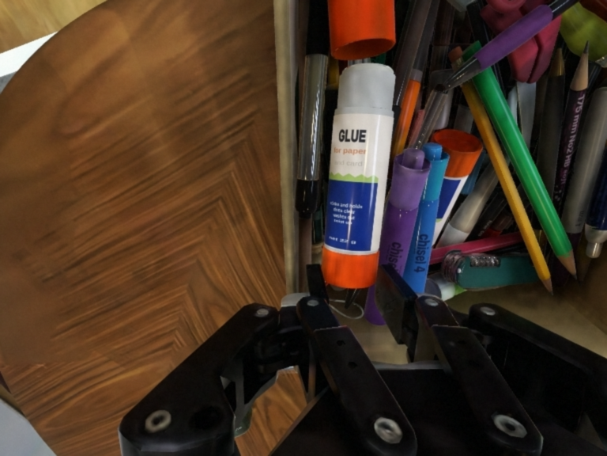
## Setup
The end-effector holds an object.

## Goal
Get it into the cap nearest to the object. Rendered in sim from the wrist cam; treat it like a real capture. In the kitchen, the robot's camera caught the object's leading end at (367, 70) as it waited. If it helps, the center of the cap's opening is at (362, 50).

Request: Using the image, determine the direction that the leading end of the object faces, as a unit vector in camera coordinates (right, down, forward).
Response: [0.05, -0.98, -0.17]

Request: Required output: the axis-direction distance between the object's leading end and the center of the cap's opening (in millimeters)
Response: 8

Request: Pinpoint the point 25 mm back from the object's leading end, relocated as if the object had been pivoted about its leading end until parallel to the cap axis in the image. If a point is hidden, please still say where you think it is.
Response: (371, 129)

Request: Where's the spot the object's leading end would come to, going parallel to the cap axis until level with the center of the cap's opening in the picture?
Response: (366, 49)

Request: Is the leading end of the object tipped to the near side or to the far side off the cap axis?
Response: Far side

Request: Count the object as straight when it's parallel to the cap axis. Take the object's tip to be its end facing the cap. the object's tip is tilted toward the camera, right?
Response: no

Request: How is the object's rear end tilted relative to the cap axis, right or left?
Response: Left

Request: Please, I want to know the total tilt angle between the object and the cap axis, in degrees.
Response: 9
